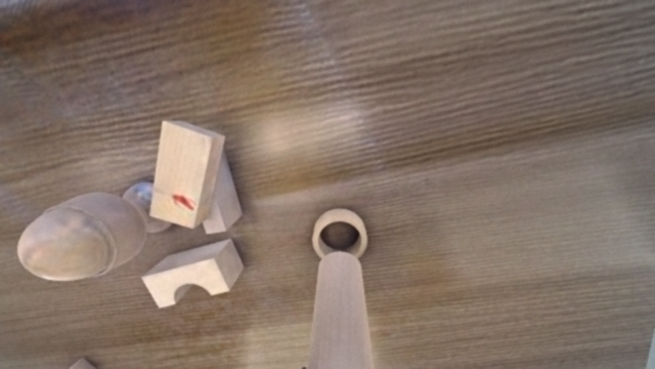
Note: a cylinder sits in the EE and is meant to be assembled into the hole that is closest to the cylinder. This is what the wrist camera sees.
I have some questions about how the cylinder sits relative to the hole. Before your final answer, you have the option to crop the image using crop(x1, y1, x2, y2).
crop(230, 129, 470, 369)
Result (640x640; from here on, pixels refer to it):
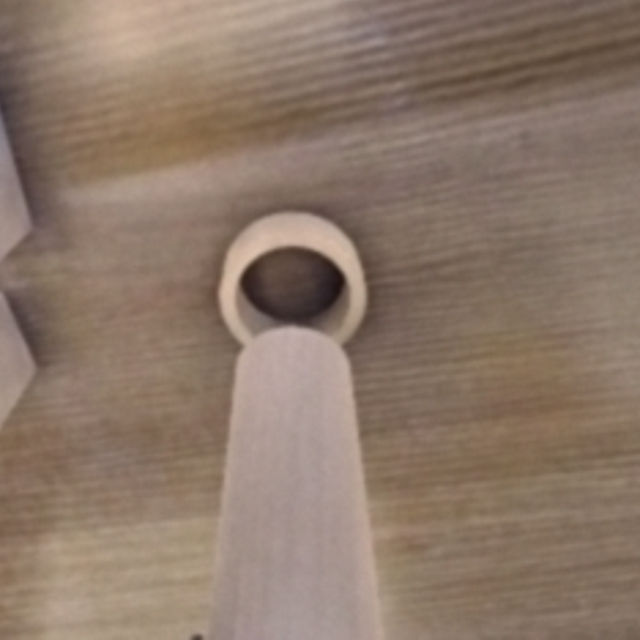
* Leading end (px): [292, 372]
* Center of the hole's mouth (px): [292, 299]
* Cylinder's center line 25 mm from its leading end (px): [293, 450]
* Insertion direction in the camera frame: [0.04, -0.27, 0.96]
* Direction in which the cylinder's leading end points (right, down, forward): [0.05, -0.40, 0.92]
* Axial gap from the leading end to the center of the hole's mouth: 15 mm
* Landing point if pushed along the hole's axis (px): [292, 340]
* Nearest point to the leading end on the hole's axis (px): [293, 327]
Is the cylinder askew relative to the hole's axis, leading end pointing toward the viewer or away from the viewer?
Toward
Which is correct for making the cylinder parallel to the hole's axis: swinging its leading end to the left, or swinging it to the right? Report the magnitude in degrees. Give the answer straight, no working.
0.6° left
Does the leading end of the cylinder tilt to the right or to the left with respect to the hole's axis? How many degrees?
0.6° right
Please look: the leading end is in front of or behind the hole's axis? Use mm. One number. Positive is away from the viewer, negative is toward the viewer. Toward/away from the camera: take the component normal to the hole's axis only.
14
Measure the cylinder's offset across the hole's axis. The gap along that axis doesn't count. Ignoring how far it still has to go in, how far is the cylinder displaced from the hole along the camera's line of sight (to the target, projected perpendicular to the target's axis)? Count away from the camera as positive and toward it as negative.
+14 mm
